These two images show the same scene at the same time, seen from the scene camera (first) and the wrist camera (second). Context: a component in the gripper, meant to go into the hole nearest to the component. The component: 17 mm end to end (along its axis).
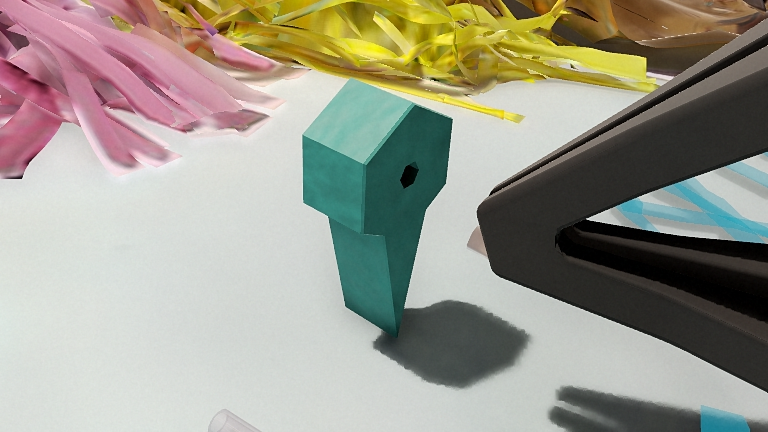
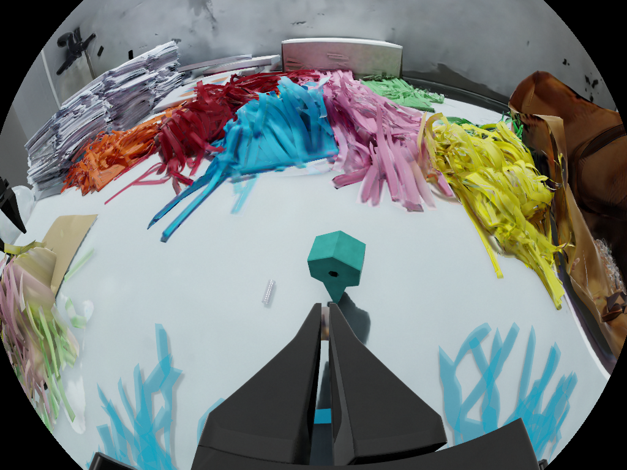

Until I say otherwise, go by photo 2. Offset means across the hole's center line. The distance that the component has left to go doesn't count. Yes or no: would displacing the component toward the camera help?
Yes

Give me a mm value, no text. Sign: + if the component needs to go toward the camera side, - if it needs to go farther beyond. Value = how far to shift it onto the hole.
6.7

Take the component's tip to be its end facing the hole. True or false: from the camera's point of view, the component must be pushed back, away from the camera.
False

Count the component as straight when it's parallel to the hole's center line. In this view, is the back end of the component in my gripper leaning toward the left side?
No

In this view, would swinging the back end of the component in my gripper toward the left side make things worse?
No

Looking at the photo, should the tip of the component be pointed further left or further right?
It should be pointed further right.

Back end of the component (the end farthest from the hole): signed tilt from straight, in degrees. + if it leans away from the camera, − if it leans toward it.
9°

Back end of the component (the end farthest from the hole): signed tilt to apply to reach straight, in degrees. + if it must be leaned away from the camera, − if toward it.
-9°
